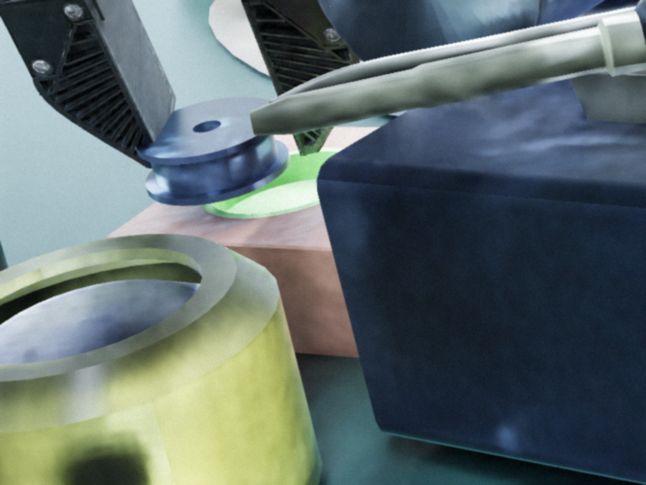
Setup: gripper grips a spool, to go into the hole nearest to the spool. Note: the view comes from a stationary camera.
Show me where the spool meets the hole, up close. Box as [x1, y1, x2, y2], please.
[10, 0, 410, 400]
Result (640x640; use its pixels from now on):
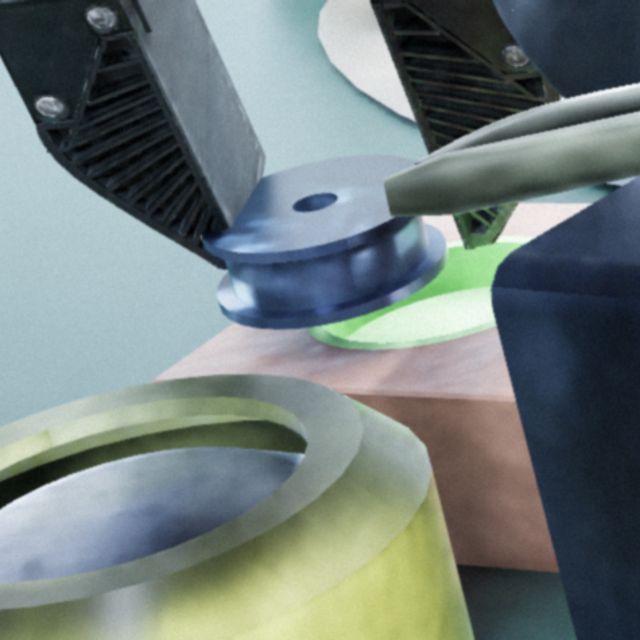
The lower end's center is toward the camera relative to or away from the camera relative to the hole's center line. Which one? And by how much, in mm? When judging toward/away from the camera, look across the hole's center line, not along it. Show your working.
Lower end at (333, 277), hole at (441, 291)
Gap along the axis ≈ 8.4 mm
Pushed straight in, it lands at (345, 322)
Its miss has a component of 6.8 px toward the camera
Scale that way ≈ 1.96 px/mm
Offset = 6.8 / 1.96 = 3.5 mm
Answer: Toward, 3.5 mm
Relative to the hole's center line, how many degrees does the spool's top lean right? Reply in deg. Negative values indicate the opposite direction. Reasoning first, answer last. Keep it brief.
Lower end at (333, 277)
10 mm back along its center line: (320, 224)
If it were straight, that would be at (320, 224)
The difference has a component of 0.2 px right
At about 5.84 px/mm, that's 0.2 / 5.84 = 0.0 mm
Its top leans asin(0.0 / 10) = 0° that way
Answer: 0
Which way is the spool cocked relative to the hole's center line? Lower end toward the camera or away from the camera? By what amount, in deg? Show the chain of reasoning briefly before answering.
Lower end at (333, 277)
10 mm back along its center line: (320, 224)
If it were straight, that would be at (320, 224)
The difference has a component of 0.7 px toward the camera
At about 1.84 px/mm, that's 0.7 / 1.84 = 0.4 mm
Its top leans asin(0.4 / 10) = 2° that way, so its lower end points away from the camera
Answer: Away, 2°
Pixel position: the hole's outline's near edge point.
(453, 333)
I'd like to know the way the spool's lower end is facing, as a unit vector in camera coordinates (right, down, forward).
[0.21, 0.89, 0.41]
